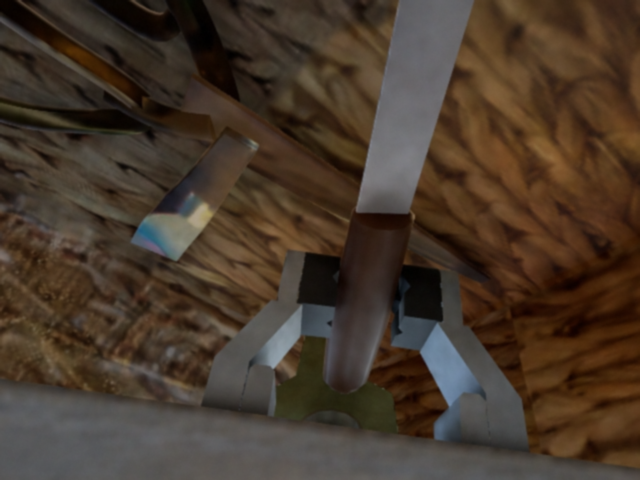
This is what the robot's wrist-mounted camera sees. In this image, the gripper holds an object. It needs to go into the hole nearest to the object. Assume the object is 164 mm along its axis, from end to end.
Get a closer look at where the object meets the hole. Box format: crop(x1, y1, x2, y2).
crop(190, 220, 450, 480)
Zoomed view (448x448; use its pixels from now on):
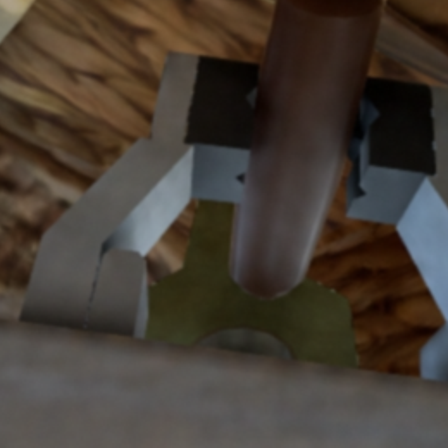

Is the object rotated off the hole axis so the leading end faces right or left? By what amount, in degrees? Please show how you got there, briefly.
Leading end at (266, 277)
50 mm back along its center line: (298, 143)
If it were straight, that would be at (300, 142)
The difference has a component of 1.9 px left
At about 5.98 px/mm, that's 1.9 / 5.98 = 0.3 mm
Its rear end leans asin(0.3 / 50) = 0° that way
Answer: 0°

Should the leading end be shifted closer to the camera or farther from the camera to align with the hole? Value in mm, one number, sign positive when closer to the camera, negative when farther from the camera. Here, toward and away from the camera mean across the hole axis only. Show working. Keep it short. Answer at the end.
Leading end at (266, 277), hole at (242, 363)
Gap along the axis ≈ 16.5 mm
Pushed straight in, it lands at (257, 310)
Its miss has a component of 55.3 px farther from the camera
Scale that way ≈ 4.35 px/mm
Offset = 55.3 / 4.35 = 12.7 mm
Answer: 12.7

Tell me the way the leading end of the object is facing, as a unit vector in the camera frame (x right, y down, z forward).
[-0.07, 0.68, 0.73]

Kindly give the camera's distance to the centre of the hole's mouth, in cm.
18.6 cm

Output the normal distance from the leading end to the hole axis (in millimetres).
12.7 mm

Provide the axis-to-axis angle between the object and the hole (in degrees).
1°
